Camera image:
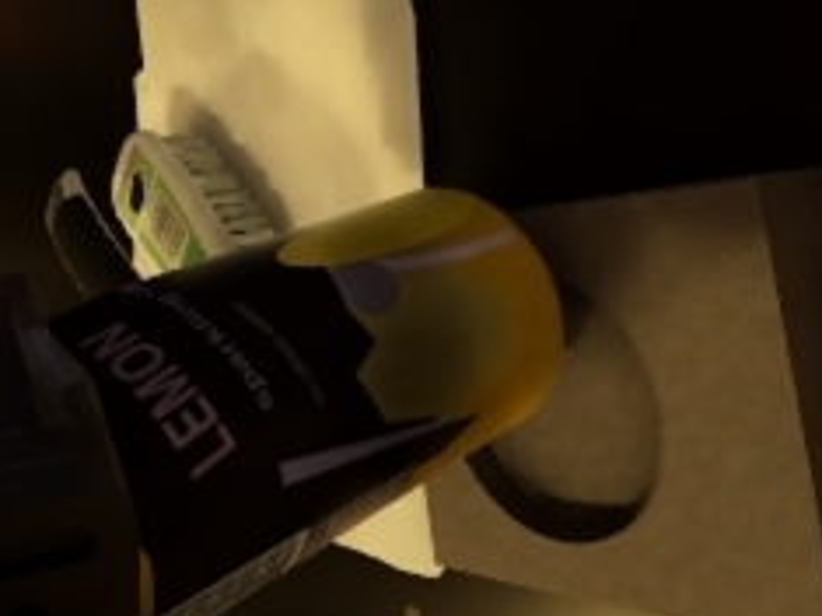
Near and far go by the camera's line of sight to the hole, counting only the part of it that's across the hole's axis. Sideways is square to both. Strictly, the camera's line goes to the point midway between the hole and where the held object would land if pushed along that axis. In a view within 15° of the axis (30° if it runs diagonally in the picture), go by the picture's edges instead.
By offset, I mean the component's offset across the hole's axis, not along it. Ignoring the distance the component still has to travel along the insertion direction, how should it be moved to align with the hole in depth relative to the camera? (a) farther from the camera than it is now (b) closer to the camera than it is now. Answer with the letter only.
b

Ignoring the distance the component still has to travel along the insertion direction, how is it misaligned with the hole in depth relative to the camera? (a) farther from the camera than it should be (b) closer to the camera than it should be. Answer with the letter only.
a

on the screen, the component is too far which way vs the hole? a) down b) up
b

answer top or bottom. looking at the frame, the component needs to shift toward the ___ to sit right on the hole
bottom

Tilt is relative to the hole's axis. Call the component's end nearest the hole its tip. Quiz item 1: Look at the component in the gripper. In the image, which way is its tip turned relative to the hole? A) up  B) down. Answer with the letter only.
A

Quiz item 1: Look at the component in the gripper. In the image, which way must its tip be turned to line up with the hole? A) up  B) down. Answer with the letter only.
B
